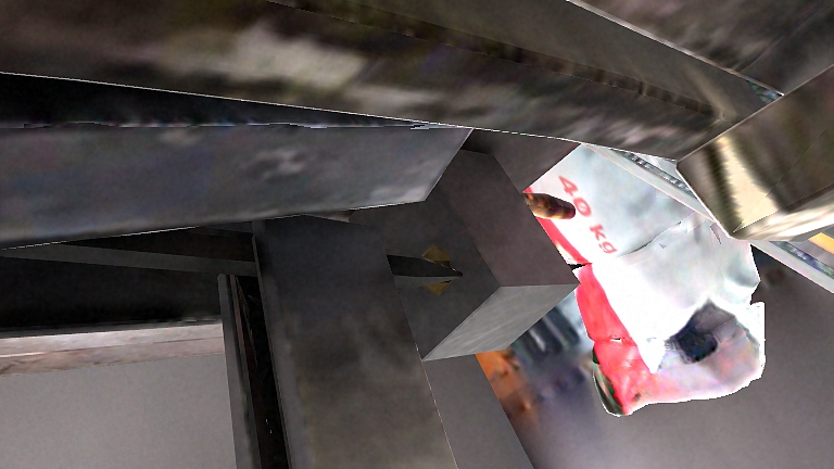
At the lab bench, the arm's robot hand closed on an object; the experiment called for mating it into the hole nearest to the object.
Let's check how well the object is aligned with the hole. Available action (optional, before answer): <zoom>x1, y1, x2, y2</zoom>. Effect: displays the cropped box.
<zoom>380, 200, 540, 360</zoom>
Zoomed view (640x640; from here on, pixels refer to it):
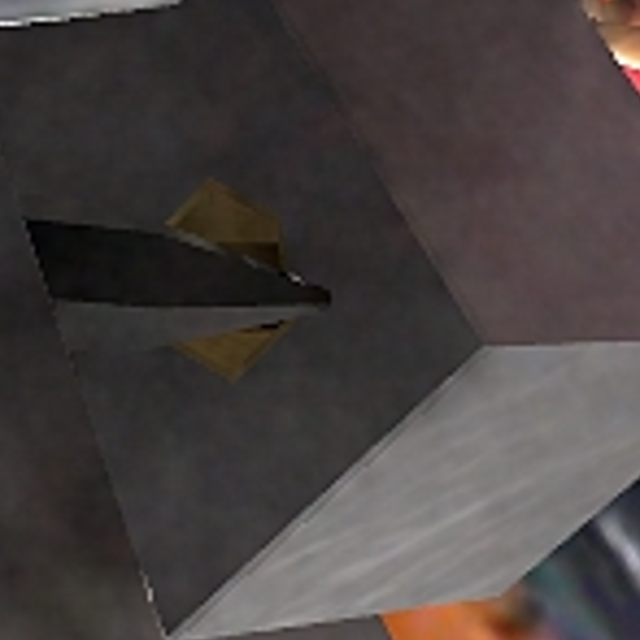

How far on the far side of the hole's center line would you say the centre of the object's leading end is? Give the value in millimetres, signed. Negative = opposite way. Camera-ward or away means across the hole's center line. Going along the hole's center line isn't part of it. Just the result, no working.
-9.1

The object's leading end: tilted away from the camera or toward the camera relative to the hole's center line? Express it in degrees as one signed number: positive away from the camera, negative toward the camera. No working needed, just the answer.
-11

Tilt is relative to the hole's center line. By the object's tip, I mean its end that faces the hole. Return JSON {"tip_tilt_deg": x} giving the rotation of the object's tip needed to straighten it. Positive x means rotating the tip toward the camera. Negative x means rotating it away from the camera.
{"tip_tilt_deg": -11}

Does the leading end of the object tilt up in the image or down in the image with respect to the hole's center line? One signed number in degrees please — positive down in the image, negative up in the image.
5
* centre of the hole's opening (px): (221, 279)
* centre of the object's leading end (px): (328, 300)
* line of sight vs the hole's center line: 42 degrees
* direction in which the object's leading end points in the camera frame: [0.80, 0.11, 0.59]
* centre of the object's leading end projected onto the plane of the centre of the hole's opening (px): (346, 299)
